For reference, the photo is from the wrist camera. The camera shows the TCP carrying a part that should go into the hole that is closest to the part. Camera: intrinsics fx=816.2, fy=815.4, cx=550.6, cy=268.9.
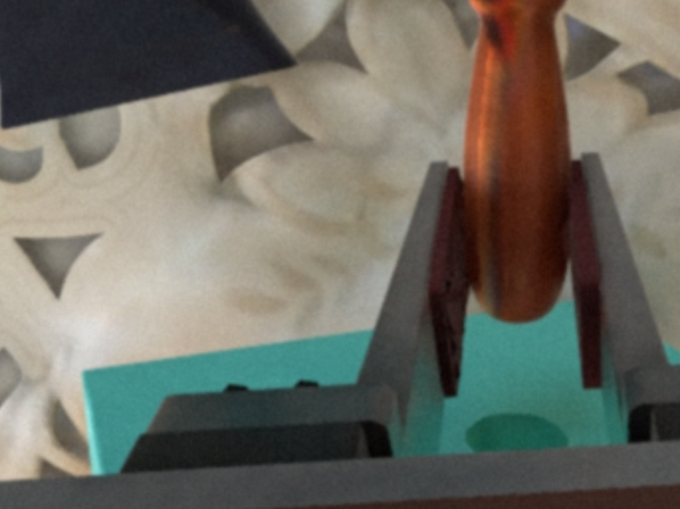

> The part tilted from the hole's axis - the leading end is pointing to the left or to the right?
Right

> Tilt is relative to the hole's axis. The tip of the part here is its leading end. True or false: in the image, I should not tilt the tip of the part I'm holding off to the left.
False
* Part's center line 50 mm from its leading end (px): (517, 57)
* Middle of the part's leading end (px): (517, 315)
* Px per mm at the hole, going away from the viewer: 2.4
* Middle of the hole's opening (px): (517, 438)
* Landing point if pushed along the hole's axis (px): (506, 443)
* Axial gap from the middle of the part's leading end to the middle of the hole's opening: 29 mm
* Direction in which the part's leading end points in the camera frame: [-0.02, 0.92, 0.40]

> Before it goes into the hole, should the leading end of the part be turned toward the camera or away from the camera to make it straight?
toward

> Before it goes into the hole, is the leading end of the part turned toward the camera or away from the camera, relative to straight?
away
